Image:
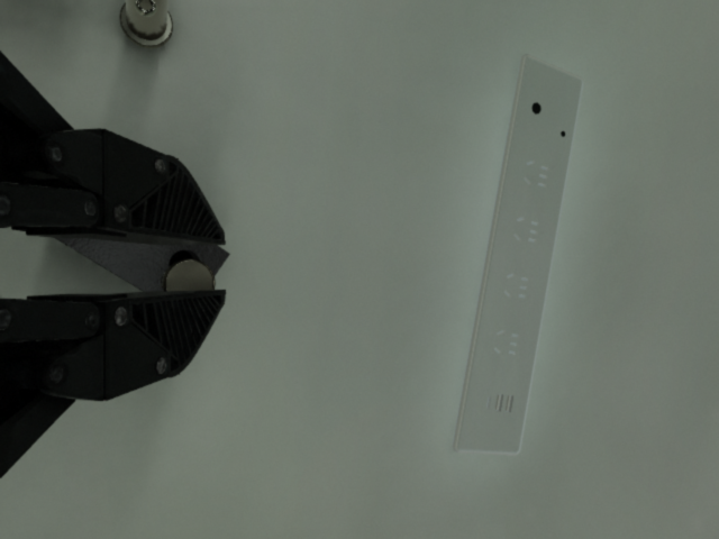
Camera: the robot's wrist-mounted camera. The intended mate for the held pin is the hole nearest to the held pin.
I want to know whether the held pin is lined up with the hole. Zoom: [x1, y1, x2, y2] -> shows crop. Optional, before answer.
[110, 220, 230, 340]
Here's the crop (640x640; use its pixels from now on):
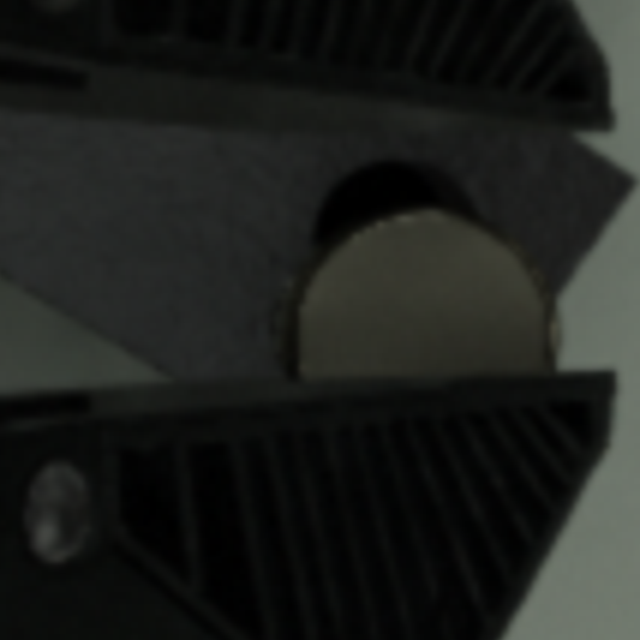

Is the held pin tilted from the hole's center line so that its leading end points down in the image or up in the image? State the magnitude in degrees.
Down, 3 degrees

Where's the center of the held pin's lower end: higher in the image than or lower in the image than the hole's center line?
Lower

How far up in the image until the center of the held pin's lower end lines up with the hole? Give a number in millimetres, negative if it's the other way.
7.9
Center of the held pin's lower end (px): (351, 330)
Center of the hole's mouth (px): (398, 239)
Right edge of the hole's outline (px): (482, 238)
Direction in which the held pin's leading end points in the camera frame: [-0.40, 0.02, 0.91]
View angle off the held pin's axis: 4 degrees
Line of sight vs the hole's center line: 4 degrees

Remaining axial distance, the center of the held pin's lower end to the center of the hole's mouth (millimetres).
Can't tell exactly when looking along the axis: roughly 0 to 20 mm. A look from the side would help.
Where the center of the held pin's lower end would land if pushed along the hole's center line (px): (349, 328)
